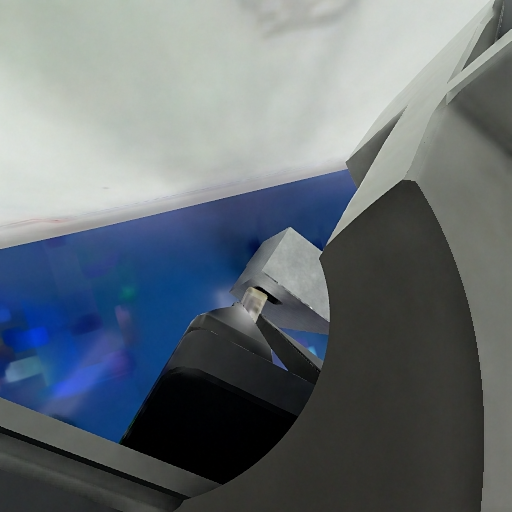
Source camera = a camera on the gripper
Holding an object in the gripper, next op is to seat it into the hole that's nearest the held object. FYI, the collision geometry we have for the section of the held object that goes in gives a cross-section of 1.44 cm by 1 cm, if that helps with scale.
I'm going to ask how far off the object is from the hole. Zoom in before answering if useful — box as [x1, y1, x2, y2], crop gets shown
[200, 230, 300, 330]
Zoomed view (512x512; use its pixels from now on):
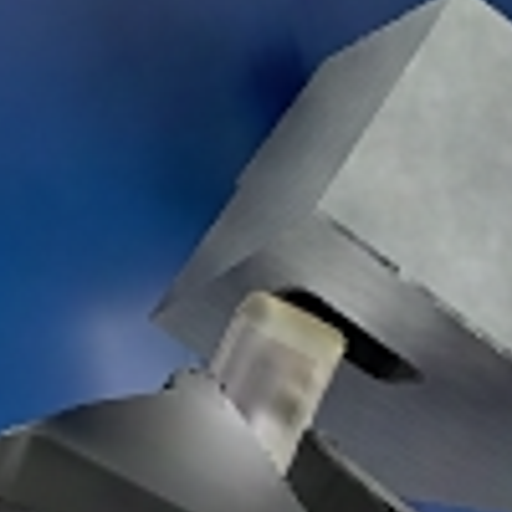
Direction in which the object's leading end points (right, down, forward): [0.42, -0.81, 0.42]
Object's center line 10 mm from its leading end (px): (263, 384)
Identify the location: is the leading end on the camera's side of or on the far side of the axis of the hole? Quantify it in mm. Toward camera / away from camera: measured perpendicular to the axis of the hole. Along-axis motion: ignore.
Can't tell exactly from this view: probably between 10 mm to the camera's side and 0 mm. I'd look again from closer, or from another side.
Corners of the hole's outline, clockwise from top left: (266, 301), (302, 285), (426, 377), (378, 383)
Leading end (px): (296, 313)
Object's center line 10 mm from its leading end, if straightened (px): (255, 379)
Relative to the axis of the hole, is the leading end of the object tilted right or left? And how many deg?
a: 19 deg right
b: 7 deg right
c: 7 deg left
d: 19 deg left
c
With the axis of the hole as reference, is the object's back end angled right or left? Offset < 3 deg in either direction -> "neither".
Right
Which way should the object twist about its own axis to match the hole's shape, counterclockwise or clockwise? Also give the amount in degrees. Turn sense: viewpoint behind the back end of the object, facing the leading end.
7 deg clockwise
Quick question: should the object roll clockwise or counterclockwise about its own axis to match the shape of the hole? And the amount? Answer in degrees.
7 deg clockwise
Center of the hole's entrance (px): (342, 337)
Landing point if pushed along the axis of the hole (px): (300, 307)
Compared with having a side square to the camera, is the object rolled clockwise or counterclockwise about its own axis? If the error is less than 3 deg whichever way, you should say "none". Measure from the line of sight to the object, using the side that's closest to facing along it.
Clockwise
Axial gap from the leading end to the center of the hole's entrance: 1 mm
